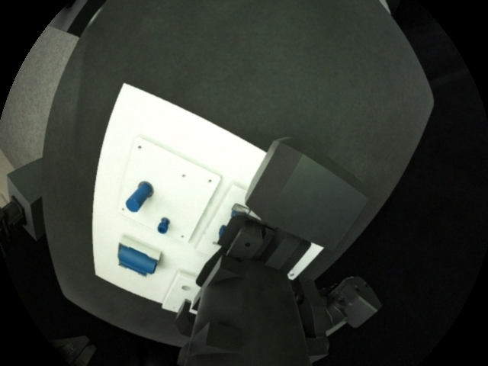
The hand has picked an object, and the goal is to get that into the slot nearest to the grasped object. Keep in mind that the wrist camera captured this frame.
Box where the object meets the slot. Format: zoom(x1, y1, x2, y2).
zoom(200, 150, 300, 250)
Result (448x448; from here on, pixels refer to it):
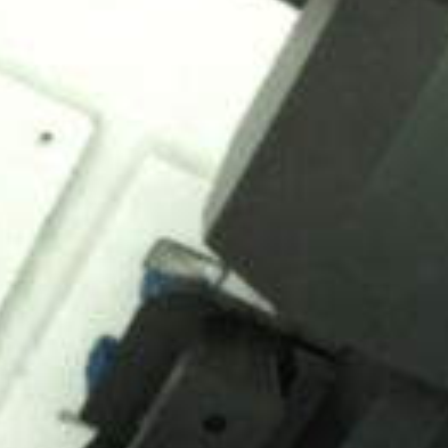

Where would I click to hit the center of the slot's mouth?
(186, 268)

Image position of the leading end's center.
(173, 285)

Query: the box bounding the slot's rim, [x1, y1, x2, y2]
[149, 244, 223, 290]

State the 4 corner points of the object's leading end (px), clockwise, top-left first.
(143, 272), (208, 276), (202, 297), (138, 293)

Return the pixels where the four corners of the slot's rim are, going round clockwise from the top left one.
(162, 244), (223, 270), (209, 290), (149, 265)

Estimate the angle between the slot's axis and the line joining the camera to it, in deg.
32.0°

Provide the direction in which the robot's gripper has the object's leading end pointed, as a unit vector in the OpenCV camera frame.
[-0.27, -0.38, 0.88]

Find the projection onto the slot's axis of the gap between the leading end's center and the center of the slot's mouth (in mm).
8.8 mm

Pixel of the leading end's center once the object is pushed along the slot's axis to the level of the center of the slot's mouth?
(170, 268)

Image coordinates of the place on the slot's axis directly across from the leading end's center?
(190, 284)

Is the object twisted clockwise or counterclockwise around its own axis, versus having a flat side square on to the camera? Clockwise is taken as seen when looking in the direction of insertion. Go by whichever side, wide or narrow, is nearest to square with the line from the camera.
Clockwise

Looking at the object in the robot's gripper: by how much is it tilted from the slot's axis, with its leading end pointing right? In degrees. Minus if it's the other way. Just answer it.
-7.7

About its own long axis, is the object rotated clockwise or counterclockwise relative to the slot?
Counterclockwise

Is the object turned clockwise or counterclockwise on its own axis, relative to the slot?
Counterclockwise

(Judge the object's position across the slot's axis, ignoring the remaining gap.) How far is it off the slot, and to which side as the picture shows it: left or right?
4.4 mm to the left

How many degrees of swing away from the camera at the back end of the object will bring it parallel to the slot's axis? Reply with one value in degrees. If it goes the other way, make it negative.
-2.3

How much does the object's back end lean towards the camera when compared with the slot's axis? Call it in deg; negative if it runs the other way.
-2.3
